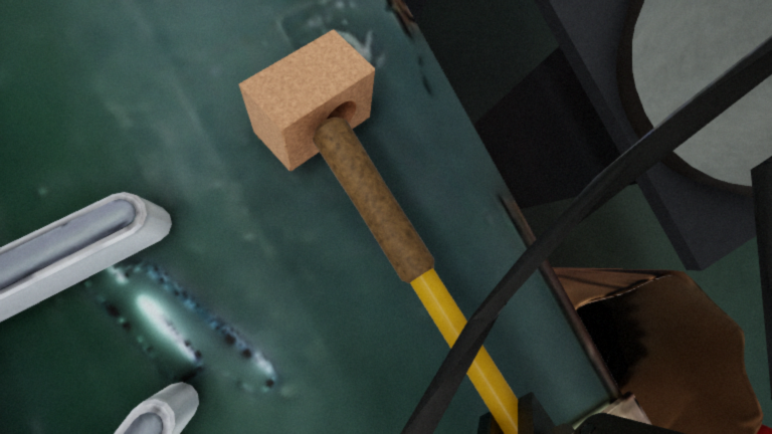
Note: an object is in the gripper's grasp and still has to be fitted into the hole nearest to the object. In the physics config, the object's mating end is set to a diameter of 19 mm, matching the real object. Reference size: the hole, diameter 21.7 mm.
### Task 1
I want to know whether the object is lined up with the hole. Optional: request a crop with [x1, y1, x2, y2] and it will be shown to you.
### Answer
[240, 70, 440, 270]
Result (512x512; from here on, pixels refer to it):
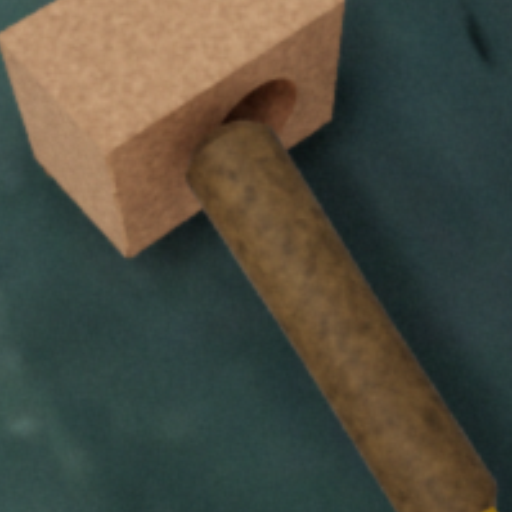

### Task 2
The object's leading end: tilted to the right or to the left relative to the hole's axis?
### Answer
Right

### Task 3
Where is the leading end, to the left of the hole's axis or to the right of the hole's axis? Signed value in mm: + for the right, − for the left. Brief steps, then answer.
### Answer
Leading end at [222, 145], hole at [255, 123]
Gap along the axis ≈ 3.5 mm
Pushed straight in, it lands at [210, 132]
Its miss has a component of 38.6 px to the left
Scale that way ≈ 5.24 px/mm
Offset = 38.6 / 5.24 = 7.4 mm
Final answer: -7.4

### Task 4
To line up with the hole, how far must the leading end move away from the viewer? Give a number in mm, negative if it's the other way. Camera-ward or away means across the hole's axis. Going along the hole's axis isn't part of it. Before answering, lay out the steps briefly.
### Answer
Leading end at [222, 145], hole at [255, 123]
Gap along the axis ≈ 3.5 mm
Pushed straight in, it lands at [210, 132]
Its miss has a component of 24.9 px toward the viewer
Scale that way ≈ 2.44 px/mm
Offset = 24.9 / 2.44 = 10.2 mm
Final answer: 10.2
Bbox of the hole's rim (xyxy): [211, 78, 296, 165]
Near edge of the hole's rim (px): [237, 103]
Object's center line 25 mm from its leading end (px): [291, 252]
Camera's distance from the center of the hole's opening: 22.0 cm
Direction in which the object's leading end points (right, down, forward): [-0.53, -0.82, 0.20]
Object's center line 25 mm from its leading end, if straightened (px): [310, 236]
